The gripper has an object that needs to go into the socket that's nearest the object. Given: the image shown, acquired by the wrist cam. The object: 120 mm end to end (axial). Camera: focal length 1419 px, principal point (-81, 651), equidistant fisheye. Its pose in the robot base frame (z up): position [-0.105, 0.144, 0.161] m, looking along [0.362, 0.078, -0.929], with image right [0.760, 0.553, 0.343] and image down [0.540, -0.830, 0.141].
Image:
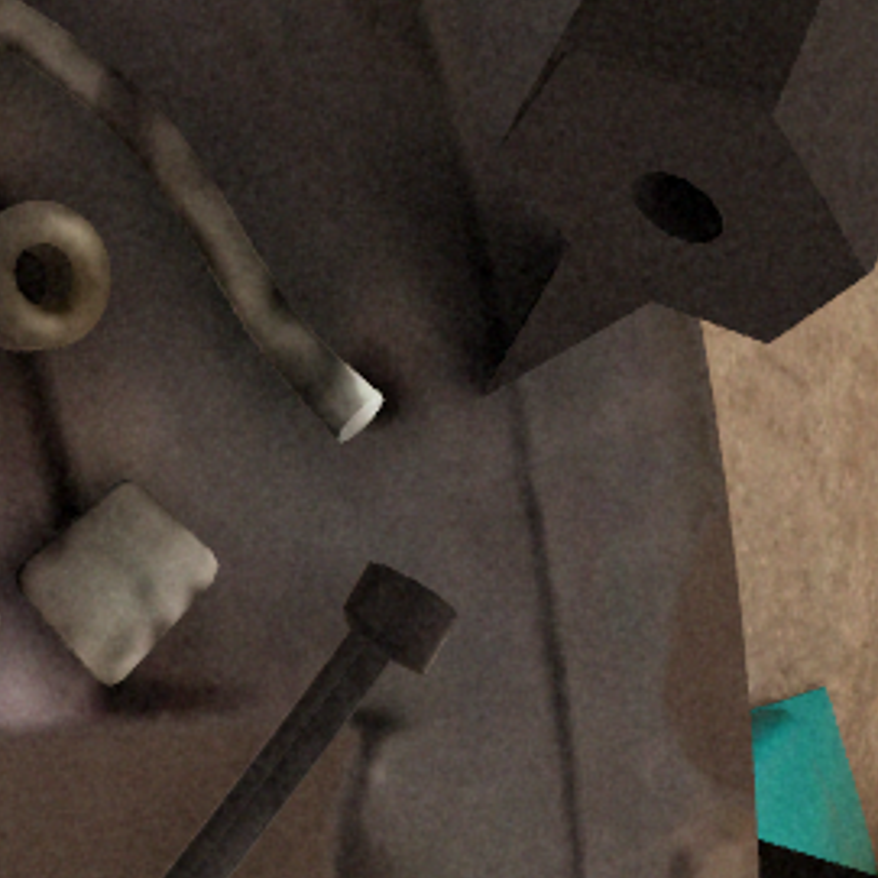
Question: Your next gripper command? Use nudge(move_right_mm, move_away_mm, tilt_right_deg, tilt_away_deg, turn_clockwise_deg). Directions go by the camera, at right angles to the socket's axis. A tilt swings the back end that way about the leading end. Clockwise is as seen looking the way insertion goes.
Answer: nudge(3.9, 5.4, 4, -5, 0)
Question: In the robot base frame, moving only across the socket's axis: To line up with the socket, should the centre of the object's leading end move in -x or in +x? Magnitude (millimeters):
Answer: 6.3 mm +x
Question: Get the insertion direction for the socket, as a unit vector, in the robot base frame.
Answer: [0.01, 1.00, 0.00]
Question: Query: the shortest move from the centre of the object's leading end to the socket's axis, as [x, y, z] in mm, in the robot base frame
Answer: [6.3, -0.1, -1.8]
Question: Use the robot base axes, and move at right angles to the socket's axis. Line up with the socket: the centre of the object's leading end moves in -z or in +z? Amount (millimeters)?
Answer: 1.8 mm -z
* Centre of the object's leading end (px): (415, 586)
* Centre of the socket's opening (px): (677, 208)
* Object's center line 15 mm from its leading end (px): (290, 761)
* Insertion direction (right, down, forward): [0.56, -0.82, 0.08]
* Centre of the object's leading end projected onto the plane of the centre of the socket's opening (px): (653, 151)
